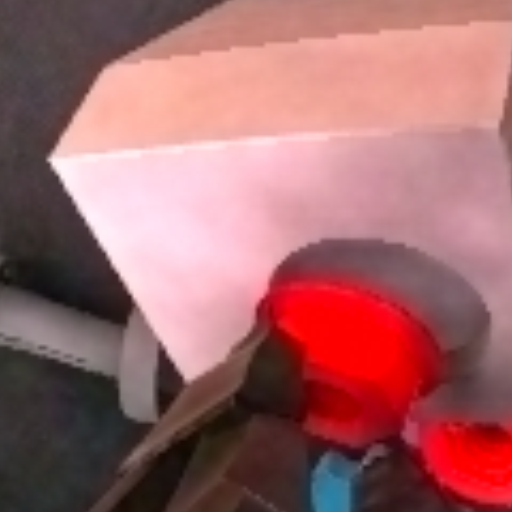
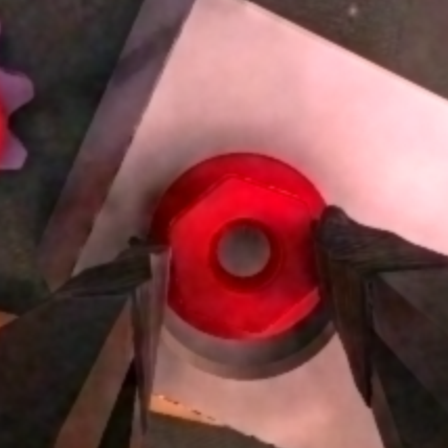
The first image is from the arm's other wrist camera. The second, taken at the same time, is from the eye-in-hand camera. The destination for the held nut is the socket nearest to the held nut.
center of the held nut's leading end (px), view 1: [349, 342]
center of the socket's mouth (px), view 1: [378, 319]
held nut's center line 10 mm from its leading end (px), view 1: [331, 389]
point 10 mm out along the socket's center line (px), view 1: [365, 365]
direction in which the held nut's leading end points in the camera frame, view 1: [0.32, -0.82, 0.48]
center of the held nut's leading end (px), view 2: [242, 246]
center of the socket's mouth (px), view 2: [247, 281]
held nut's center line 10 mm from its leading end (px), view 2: [244, 253]
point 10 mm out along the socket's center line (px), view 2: [250, 296]
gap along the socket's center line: 1.7 mm
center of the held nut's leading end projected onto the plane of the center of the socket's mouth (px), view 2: [241, 244]
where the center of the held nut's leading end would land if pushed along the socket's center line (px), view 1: [351, 334]

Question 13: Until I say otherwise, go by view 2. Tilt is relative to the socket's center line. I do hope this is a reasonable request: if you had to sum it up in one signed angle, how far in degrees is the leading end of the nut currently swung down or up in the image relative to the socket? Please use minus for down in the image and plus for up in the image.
-6°

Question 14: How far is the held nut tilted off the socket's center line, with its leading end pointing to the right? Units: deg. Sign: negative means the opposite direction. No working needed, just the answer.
0

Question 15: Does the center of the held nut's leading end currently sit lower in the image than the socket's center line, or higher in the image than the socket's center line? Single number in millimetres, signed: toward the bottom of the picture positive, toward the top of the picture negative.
-7.1

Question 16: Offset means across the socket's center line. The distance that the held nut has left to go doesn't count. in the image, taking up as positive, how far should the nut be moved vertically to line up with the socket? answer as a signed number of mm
-7.1 mm

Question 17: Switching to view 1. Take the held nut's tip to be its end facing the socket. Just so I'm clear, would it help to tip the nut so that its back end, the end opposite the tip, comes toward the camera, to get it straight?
Yes

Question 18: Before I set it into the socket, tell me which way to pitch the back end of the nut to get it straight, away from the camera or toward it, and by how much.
Toward the camera by 5°

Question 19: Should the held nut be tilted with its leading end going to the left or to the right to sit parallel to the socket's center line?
left
